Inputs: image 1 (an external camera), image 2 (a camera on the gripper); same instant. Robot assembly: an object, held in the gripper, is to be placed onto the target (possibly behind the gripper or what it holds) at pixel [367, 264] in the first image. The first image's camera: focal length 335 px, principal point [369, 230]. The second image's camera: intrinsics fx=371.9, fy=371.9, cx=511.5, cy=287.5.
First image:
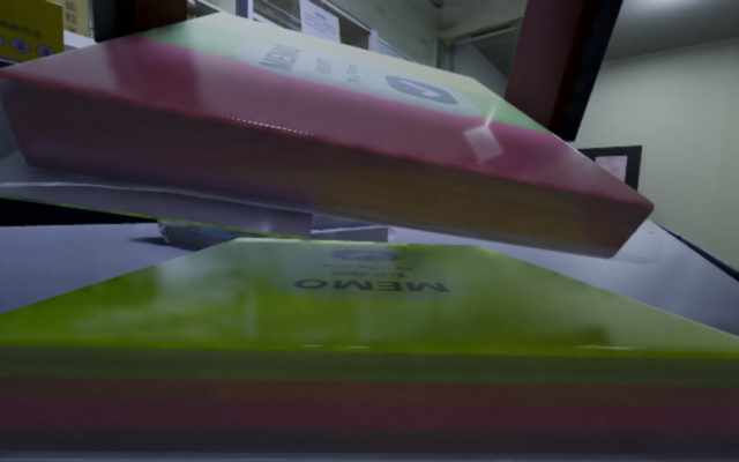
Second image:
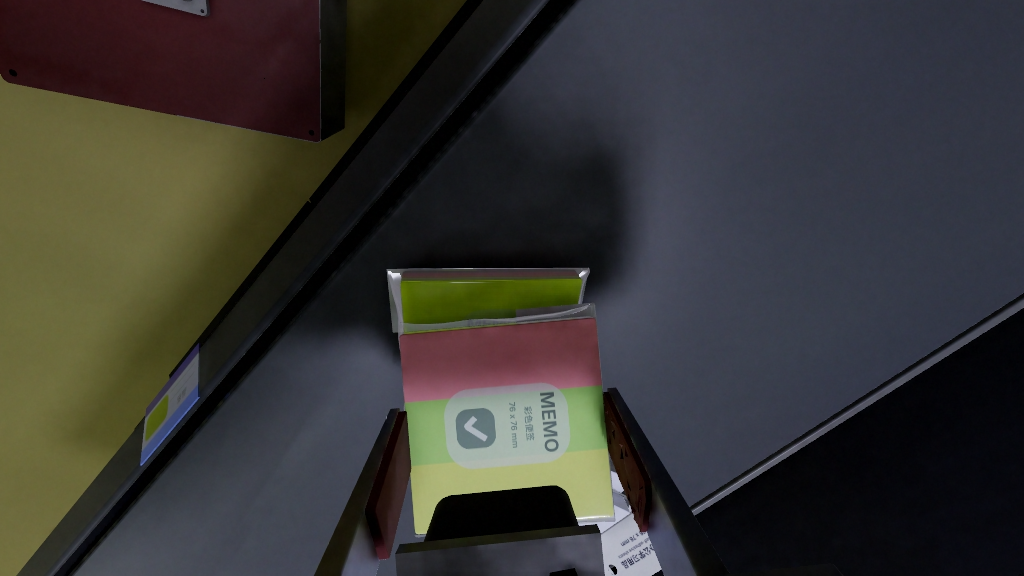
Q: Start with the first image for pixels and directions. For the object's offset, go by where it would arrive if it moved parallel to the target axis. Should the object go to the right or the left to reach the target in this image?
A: The right
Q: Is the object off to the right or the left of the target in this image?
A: The left
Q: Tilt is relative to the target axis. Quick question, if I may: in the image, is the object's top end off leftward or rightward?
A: It is off 11° rightward.
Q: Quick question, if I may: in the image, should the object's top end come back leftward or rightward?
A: It should come back 11° leftward.
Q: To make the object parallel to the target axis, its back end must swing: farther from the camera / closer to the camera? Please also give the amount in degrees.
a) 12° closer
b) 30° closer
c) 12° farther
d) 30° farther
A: d
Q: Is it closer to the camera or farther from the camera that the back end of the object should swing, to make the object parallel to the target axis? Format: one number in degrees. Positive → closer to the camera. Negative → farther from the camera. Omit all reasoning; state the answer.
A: -30
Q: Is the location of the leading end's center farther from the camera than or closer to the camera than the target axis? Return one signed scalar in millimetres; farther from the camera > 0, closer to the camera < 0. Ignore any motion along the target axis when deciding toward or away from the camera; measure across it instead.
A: 10.4
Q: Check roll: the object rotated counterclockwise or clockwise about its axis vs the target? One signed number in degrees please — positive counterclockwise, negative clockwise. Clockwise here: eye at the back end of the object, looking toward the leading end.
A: 7
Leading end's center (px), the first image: [352, 123]
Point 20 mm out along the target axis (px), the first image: [371, 163]
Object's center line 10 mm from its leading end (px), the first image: [363, 76]
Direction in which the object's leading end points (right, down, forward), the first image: [-0.24, 0.79, 0.56]
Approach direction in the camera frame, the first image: [-0.04, 1.00, 0.09]
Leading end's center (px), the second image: [508, 418]
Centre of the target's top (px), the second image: [491, 353]
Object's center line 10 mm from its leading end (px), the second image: [507, 427]
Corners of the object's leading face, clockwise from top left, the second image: [404, 319], [593, 302], [613, 519], [421, 536]
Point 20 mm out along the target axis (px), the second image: [496, 383]
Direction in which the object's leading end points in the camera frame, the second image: [0.00, 0.02, 1.00]
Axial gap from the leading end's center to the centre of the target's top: 30.0 mm
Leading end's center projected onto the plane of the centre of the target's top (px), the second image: [498, 369]
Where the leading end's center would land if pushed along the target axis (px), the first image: [348, 255]
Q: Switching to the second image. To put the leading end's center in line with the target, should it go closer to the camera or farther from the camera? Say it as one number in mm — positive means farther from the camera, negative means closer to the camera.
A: -11.0
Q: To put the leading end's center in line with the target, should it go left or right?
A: Left
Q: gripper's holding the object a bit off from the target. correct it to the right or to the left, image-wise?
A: to the left
